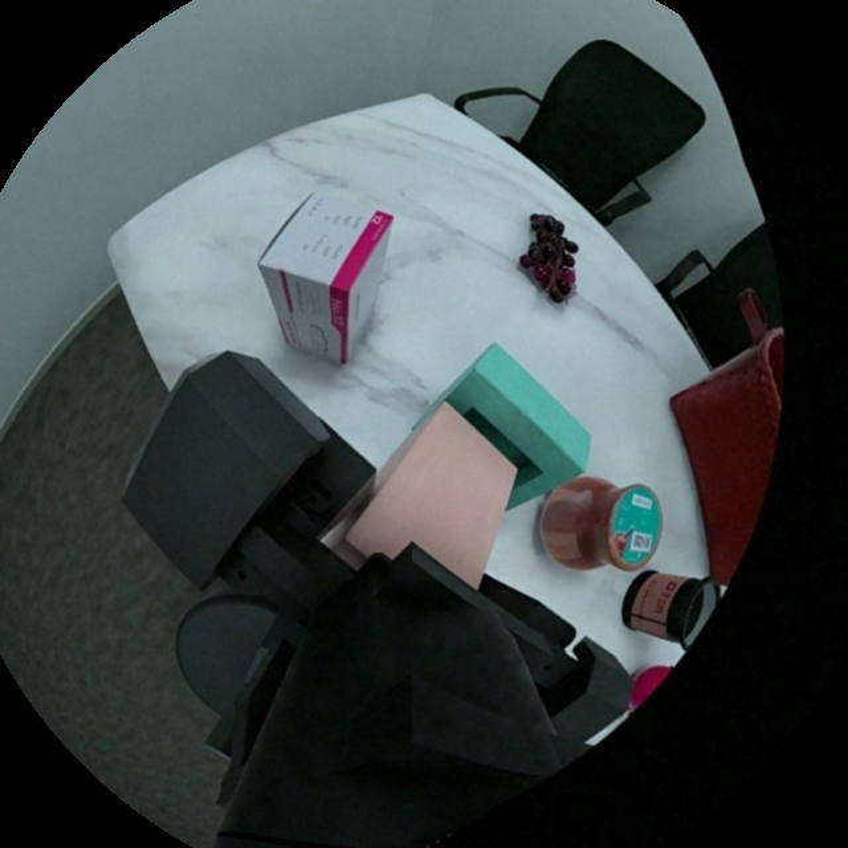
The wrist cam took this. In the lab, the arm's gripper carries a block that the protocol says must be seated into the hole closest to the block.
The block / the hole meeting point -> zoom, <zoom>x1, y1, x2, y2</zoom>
<zoom>330, 310, 660, 640</zoom>
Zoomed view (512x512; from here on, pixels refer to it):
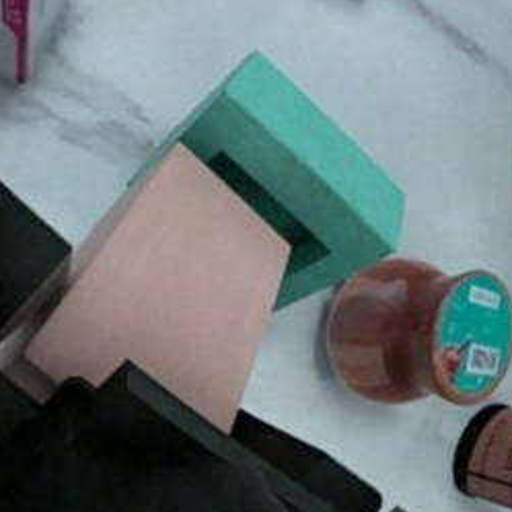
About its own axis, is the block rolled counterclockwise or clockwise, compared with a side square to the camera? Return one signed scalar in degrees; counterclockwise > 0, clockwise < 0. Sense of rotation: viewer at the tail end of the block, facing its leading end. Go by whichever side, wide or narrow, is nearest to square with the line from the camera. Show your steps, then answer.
Across its leading end, its midline runs from [136, 182] to [243, 278]
Square to the camera, that would run from [126, 196] to [256, 267]
So it's rolled about 18° clockwise
Answer: -18
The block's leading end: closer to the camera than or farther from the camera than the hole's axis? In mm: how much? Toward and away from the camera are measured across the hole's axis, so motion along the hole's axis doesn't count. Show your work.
Leading end at [191, 232], hole at [234, 234]
Gap along the axis ≈ 11.2 mm
Pushed straight in, it lands at [202, 214]
Its miss has a component of 1.7 px closer to the camera
Scale that way ≈ 1.6 px/mm
Offset = 1.7 / 1.6 = 1.1 mm
Answer: 1.1 mm closer
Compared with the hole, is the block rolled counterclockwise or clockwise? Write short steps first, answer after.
Across its leading end, its midline runs from [136, 182] to [243, 278]
Matched to the hole, that would run from [134, 183] to [245, 277]
So it's rolled about 2° clockwise
Answer: Clockwise
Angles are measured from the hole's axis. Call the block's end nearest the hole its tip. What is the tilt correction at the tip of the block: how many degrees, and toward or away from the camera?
8° toward the camera
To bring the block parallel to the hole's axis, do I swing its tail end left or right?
Left
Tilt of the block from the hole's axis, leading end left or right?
Left
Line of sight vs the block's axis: 43°
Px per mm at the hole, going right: 2.4
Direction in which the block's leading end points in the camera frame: [0.39, -0.52, 0.76]
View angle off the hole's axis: 48°
